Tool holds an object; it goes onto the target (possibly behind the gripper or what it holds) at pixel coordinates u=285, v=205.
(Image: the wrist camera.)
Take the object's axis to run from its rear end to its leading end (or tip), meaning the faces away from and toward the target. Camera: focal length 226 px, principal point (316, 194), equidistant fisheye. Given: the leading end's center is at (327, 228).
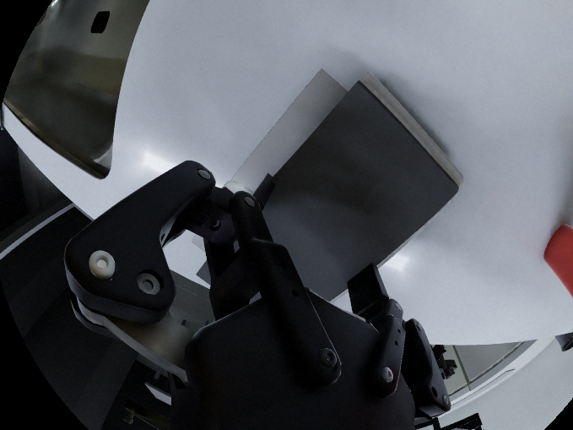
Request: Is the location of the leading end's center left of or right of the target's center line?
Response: Right
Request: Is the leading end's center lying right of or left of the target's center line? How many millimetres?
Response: Right, 30.9 mm
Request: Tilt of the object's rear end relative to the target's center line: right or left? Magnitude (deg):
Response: Right, 1°
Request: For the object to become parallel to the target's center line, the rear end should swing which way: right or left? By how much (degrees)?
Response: Left, 1°
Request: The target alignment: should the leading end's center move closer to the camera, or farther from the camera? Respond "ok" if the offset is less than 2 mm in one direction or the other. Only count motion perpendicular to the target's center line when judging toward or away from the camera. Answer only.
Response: Closer
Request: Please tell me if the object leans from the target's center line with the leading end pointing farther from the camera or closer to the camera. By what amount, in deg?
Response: Farther, 1°
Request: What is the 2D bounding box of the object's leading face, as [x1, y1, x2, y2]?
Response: [205, 69, 464, 320]
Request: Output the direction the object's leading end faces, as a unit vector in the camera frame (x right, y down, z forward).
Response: [0.00, -0.36, 0.93]
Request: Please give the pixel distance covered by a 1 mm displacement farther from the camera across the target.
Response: 1.3
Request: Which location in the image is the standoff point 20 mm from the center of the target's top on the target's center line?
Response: (280, 218)
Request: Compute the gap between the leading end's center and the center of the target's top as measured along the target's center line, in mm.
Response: 15.2 mm
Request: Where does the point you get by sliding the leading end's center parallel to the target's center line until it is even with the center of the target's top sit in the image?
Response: (327, 217)
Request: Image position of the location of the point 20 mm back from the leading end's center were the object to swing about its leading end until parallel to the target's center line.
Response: (328, 245)
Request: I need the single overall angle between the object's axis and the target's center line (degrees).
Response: 2°
